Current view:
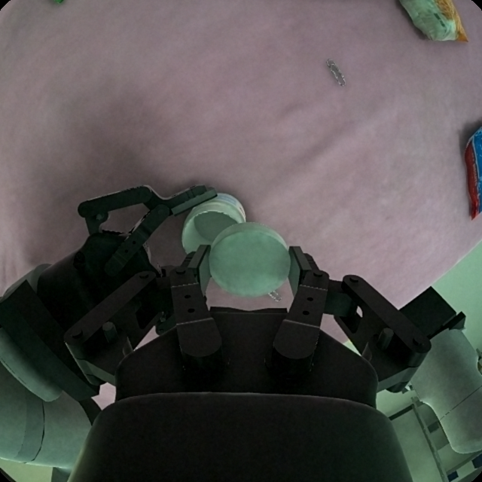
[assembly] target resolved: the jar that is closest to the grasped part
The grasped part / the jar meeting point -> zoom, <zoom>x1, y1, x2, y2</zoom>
<zoom>150, 130, 350, 330</zoom>
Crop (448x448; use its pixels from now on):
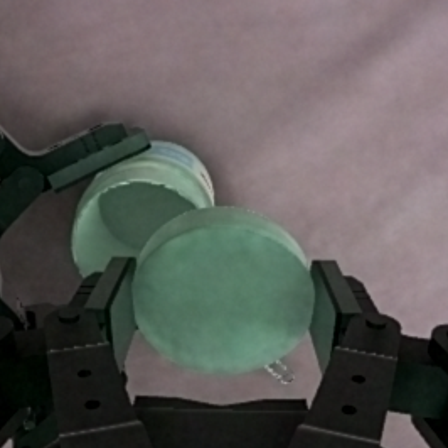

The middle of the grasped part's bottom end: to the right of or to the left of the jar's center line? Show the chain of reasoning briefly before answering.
Leading end at [222, 283], jar at [139, 246]
Gap along the axis ≈ 7.6 mm
Pushed straight on, it lands at [221, 272]
Its miss has a component of 83.2 px to the right
Scale that way ≈ 3.1 px/mm
Offset = 83.2 / 3.1 = 26.8 mm
Answer: right

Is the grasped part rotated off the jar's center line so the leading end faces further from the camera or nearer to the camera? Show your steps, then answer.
Leading end at [222, 283]
10 mm back along its center line: [221, 302]
If it were straight, that would be at [223, 299]
The difference has a component of 3.0 px further from the camera
At about 2.92 px/mm, that's 3.0 / 2.92 = 1.0 mm
Its back end leans asin(1.0 / 10) = 6° that way, so its leading end points nearer to the camera
Answer: nearer

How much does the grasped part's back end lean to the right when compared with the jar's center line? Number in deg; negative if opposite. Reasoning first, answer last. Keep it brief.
Leading end at [222, 283]
10 mm back along its center line: [221, 302]
If it were straight, that would be at [223, 299]
The difference has a component of 2.0 px to the left
At about 3.36 px/mm, that's 2.0 / 3.36 = 0.6 mm
Its back end leans asin(0.6 / 10) = 3° that way, so its leading end points to the right
Answer: -3

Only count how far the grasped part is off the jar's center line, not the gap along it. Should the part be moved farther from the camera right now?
No

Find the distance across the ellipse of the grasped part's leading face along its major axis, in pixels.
173

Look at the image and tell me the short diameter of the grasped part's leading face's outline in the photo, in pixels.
144

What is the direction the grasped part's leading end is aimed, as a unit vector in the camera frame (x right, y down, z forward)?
[0.05, -0.50, 0.86]
